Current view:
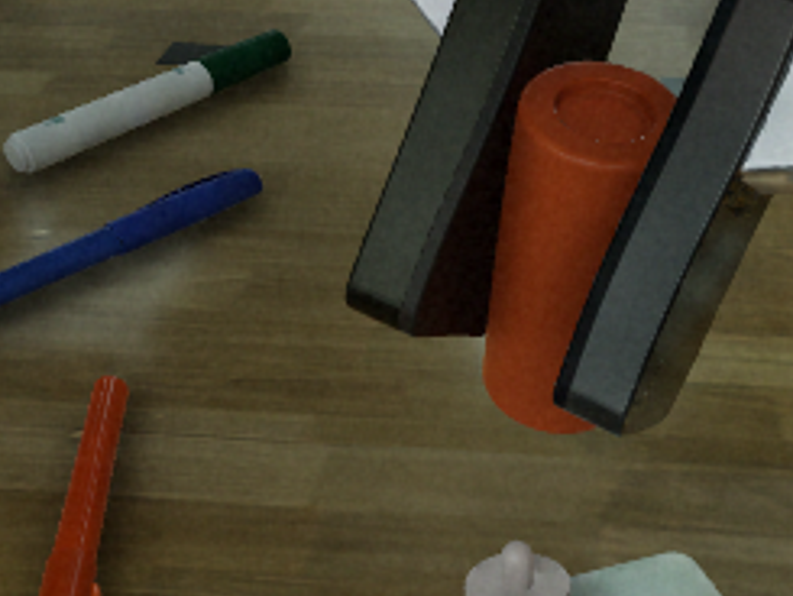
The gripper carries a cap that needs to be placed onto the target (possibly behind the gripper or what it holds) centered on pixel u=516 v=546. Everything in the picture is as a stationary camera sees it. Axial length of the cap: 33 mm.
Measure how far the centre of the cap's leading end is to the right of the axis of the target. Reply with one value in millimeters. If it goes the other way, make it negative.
4.6

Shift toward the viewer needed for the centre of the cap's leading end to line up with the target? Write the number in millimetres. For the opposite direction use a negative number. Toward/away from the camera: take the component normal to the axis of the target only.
8.1

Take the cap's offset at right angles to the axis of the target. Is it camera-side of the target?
No.

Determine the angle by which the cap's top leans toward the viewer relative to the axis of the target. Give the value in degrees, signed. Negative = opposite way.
12

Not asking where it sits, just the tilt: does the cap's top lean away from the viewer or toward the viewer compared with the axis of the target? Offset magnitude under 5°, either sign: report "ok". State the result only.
Toward
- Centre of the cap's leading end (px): x=556, y=378
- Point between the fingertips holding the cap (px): x=523, y=363
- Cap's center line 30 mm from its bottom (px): x=600, y=138
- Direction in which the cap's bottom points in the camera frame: [-0.13, 0.56, 0.82]
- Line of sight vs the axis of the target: 47°
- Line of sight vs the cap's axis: 44°

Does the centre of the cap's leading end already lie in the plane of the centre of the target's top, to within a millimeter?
No
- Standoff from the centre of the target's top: 16.8 mm
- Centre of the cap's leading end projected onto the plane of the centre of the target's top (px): x=556, y=498
